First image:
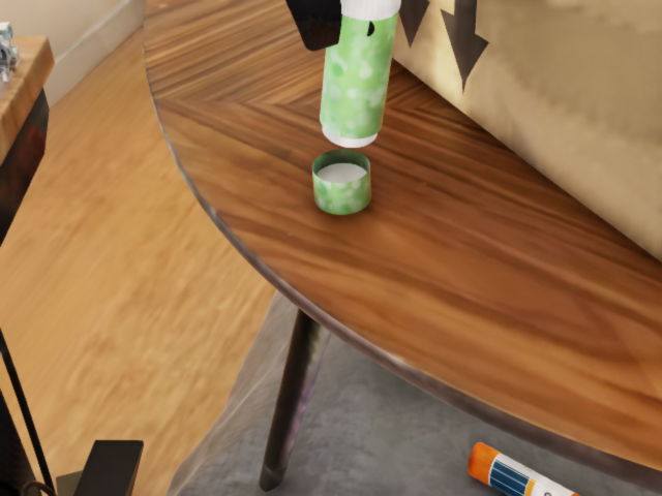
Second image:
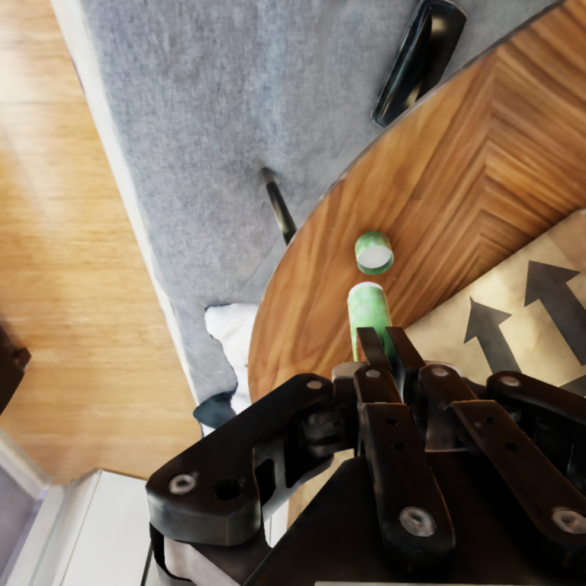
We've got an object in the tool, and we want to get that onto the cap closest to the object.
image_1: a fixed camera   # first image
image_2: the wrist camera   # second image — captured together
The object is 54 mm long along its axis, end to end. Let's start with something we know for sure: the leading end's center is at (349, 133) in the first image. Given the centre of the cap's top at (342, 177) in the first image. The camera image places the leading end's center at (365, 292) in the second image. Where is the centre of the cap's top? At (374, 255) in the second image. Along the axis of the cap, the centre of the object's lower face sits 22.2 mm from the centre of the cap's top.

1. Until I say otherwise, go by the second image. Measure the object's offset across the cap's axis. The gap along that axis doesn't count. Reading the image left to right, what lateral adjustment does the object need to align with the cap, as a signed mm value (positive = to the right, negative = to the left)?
+7.6 mm

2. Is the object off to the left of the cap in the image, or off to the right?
It's off to the left.

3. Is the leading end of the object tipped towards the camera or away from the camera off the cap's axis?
towards

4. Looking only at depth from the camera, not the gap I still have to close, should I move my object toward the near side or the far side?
Toward the near side.
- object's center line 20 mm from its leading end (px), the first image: (355, 75)
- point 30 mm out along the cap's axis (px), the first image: (337, 96)
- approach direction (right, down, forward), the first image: [0.05, 0.75, 0.66]
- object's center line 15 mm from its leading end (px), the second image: (369, 316)
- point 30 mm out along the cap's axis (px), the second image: (382, 293)
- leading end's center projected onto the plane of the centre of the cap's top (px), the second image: (360, 264)
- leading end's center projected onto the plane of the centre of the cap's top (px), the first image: (352, 192)
